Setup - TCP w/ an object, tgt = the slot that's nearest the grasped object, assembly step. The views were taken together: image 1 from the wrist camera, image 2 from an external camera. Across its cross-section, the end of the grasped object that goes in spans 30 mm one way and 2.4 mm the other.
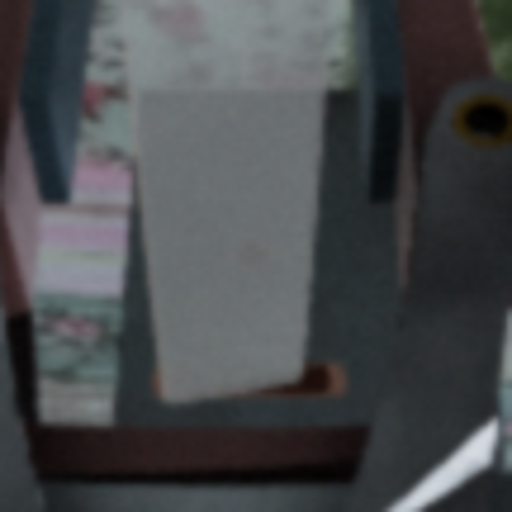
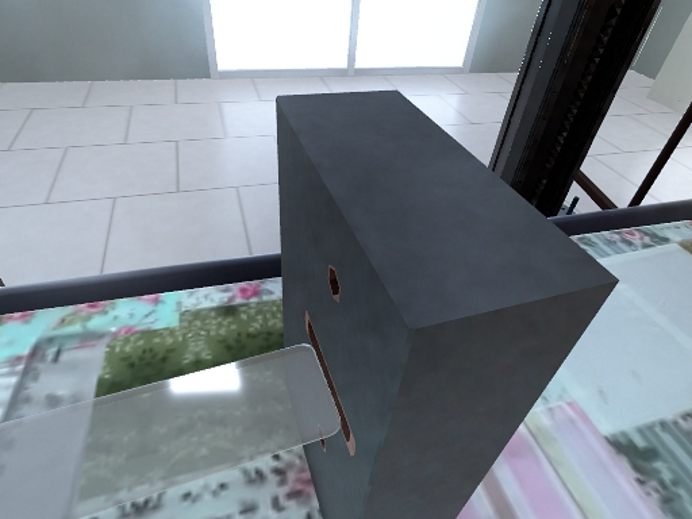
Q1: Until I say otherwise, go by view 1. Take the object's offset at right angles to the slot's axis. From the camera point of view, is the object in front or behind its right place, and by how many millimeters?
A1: In front, 3 mm

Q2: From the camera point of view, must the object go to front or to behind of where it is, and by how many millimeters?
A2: To behind, 3 mm

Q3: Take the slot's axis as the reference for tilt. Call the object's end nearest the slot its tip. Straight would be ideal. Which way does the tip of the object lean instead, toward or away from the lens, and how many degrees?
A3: Toward the lens, 5°

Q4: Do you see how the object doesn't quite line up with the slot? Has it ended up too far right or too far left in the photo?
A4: It's ended up too far left.

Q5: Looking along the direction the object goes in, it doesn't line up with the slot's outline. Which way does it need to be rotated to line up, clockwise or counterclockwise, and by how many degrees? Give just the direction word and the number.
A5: clockwise 13

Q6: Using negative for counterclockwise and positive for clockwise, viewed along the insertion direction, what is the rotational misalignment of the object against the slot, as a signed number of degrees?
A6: -13°

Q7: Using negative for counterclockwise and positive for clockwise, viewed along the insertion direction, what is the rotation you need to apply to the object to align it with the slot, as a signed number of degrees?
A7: +13°
